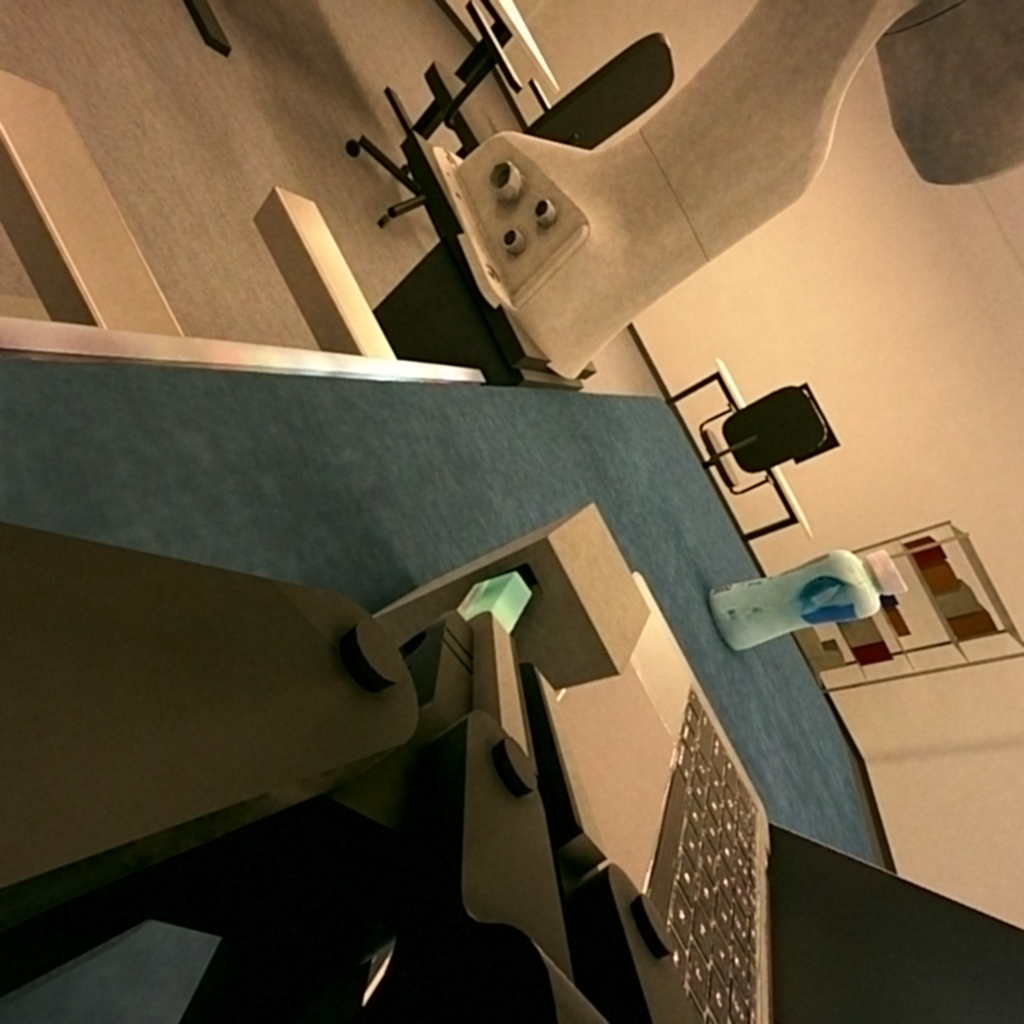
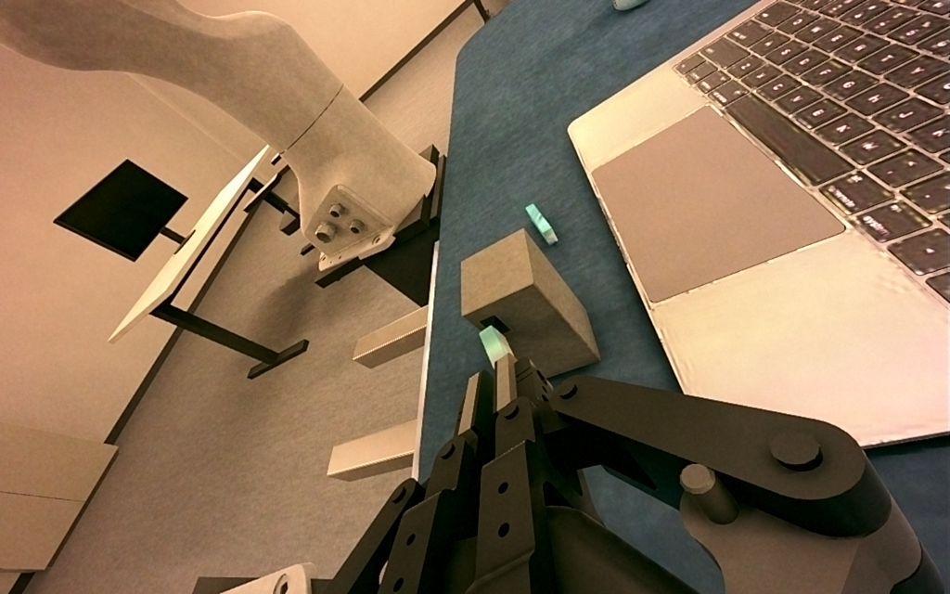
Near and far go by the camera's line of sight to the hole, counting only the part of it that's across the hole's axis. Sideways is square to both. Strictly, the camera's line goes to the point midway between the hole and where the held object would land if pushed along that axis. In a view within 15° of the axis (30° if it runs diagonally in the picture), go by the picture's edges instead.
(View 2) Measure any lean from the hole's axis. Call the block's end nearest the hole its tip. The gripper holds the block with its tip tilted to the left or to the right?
The tip is tilted to the left.
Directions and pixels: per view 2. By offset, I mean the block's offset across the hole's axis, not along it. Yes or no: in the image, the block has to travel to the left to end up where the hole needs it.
No
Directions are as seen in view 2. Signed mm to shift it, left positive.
-2.0 mm
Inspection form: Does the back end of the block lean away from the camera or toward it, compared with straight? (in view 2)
The back end leans 2° toward the camera.
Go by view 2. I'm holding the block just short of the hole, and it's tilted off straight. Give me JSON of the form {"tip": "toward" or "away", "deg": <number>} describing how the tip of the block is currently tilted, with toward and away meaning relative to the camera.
{"tip": "away", "deg": 2}
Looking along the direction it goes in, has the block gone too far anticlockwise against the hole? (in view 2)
No
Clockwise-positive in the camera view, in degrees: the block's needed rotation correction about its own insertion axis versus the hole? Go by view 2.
-3°
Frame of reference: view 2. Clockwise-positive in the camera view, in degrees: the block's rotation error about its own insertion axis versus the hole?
3°
